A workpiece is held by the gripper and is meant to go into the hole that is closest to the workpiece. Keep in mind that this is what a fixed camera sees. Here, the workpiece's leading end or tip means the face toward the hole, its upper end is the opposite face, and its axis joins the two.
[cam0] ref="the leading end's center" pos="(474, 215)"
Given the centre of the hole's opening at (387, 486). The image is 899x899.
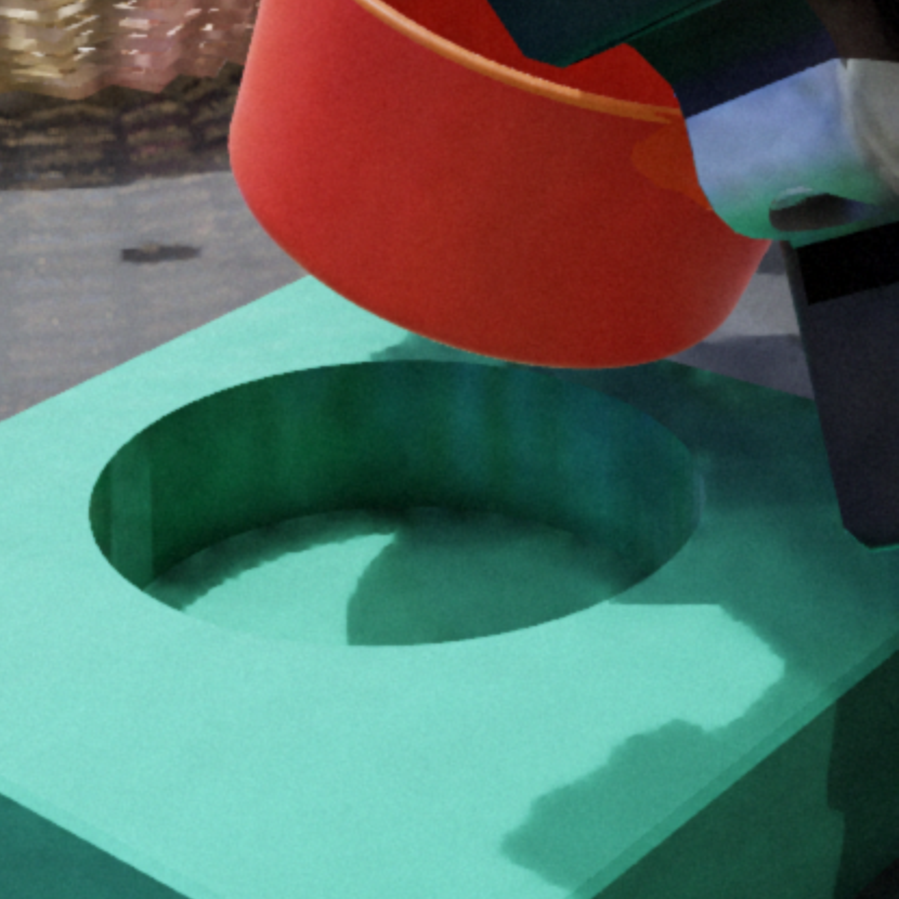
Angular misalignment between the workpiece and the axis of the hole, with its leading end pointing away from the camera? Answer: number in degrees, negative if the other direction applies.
11

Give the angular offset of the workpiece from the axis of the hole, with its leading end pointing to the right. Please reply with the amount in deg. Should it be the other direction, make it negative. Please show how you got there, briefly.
Leading end at (474, 215)
10 mm back along its center line: (504, 141)
If it were straight, that would be at (473, 131)
The difference has a component of 30.4 px to the right
At about 9.23 px/mm, that's 30.4 / 9.23 = 3.3 mm
Its upper end leans asin(3.3 / 10) = 19° that way, so its leading end points to the left
Final answer: -19

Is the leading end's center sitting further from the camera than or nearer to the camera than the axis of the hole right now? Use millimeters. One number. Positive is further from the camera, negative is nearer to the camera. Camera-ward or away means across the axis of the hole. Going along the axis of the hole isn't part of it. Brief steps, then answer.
Leading end at (474, 215), hole at (387, 486)
Gap along the axis ≈ 19.9 mm
Pushed straight in, it lands at (477, 376)
Its miss has a component of 107.7 px further from the camera
Scale that way ≈ 3.94 px/mm
Offset = 107.7 / 3.94 = 27.3 mm
Final answer: 27.3

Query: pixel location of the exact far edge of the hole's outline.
(389, 360)

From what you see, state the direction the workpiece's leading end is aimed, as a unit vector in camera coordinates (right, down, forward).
[-0.22, 0.76, 0.61]

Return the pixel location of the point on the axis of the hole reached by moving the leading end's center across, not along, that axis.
(381, 314)
